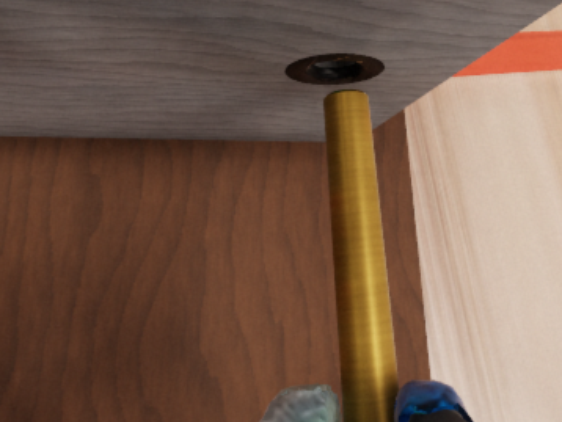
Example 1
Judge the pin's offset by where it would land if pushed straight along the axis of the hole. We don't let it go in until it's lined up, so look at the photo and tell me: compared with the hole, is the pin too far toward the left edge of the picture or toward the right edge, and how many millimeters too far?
Toward the right edge, 2 mm
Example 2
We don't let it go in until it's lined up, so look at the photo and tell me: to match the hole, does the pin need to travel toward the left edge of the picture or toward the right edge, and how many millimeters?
Toward the left edge, 2 mm
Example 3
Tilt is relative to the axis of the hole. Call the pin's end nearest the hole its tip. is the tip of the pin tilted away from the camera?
yes
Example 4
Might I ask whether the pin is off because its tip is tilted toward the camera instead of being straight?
No
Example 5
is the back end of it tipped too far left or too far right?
right
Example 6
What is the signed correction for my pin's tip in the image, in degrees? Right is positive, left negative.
3°
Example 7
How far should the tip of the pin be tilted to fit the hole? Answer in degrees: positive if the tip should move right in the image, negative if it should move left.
+3°
